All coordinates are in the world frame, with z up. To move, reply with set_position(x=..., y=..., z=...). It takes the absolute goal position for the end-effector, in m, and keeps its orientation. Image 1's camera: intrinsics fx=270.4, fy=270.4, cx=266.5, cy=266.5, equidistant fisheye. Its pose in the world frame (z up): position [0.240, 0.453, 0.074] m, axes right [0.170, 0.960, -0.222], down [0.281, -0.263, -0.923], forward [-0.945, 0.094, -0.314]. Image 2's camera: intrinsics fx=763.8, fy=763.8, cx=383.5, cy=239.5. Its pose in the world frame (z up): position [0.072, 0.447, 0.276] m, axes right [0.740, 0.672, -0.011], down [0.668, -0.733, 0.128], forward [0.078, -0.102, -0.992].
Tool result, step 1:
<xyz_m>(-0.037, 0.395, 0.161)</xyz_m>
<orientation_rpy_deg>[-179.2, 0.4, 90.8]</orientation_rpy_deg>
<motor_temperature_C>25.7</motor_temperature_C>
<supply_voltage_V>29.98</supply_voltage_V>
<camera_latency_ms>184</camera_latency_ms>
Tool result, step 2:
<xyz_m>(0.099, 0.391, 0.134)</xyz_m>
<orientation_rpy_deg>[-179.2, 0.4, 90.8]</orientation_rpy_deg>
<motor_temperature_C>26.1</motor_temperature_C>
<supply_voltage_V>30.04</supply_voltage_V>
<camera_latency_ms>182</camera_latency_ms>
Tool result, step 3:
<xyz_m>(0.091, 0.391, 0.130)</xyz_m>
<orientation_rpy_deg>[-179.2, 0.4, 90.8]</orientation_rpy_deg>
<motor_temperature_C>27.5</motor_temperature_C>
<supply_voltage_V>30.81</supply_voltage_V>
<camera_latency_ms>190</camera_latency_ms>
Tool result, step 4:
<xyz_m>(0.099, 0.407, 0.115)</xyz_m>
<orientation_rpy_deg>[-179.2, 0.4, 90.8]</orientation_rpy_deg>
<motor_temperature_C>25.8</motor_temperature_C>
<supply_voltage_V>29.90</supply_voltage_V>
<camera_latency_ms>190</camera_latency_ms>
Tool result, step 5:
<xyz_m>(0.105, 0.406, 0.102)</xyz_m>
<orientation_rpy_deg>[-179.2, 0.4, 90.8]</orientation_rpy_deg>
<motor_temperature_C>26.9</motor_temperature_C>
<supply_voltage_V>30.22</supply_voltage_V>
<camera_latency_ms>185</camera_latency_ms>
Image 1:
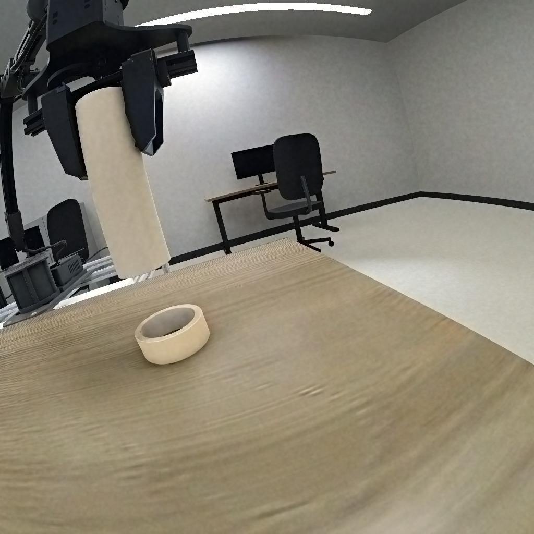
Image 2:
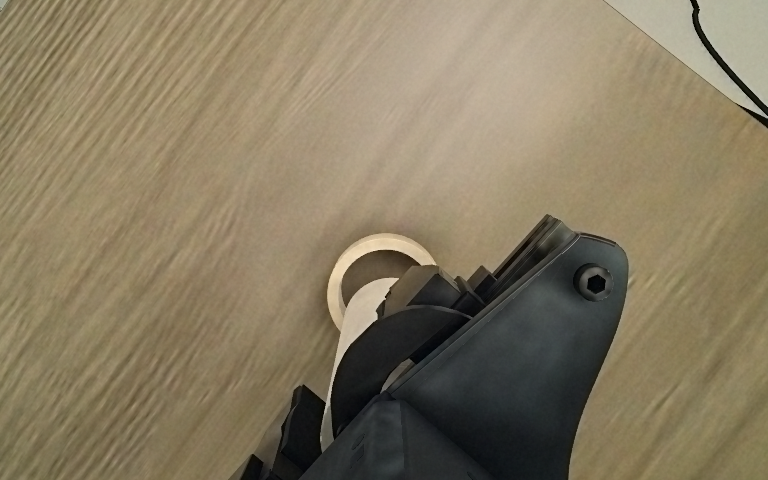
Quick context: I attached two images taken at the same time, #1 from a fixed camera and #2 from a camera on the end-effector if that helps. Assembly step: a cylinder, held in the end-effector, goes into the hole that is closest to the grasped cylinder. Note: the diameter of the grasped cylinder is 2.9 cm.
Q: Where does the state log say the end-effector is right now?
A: (0.105, 0.406, 0.102)
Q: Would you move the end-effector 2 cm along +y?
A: set_position(x=0.105, y=0.426, z=0.102)
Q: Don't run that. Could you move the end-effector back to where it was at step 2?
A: set_position(x=0.099, y=0.391, z=0.134)
